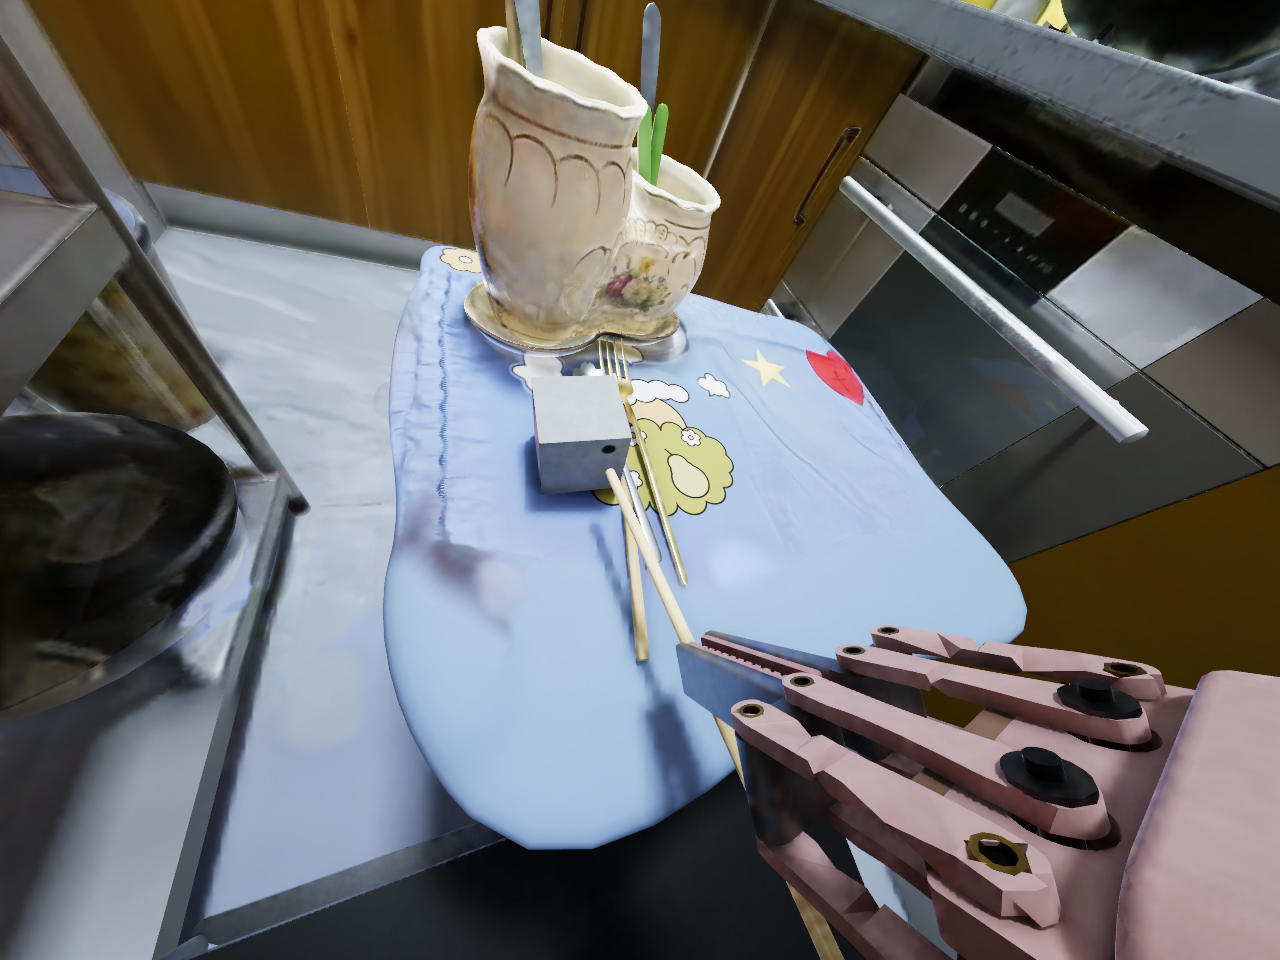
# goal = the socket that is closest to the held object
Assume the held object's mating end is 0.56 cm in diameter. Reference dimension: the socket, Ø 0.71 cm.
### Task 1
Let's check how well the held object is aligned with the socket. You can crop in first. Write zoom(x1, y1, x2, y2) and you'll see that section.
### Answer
zoom(560, 420, 660, 520)
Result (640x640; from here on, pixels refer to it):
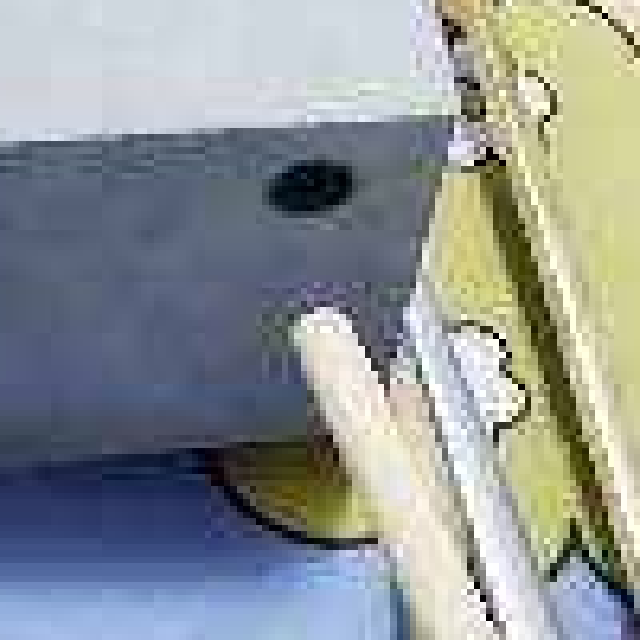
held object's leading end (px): (315, 324)
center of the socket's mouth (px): (311, 188)
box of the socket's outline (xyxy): [271, 162, 351, 213]
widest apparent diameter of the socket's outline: 82 px
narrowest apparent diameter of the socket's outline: 48 px
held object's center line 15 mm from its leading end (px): (378, 461)
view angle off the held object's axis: 58°
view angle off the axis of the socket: 54°
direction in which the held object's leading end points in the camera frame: [-0.39, -0.78, 0.48]
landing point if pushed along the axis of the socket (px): (294, 231)
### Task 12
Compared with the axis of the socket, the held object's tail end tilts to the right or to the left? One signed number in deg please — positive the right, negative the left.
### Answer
+10
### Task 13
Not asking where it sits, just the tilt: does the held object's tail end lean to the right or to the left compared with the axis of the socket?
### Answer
right
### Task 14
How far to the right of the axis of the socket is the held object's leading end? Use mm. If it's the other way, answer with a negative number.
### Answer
-2
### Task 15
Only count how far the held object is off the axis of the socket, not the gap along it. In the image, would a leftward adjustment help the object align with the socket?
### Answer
No
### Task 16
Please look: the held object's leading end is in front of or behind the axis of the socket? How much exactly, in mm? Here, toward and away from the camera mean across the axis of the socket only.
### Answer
6 mm behind
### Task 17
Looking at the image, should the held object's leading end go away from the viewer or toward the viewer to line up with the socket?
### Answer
toward
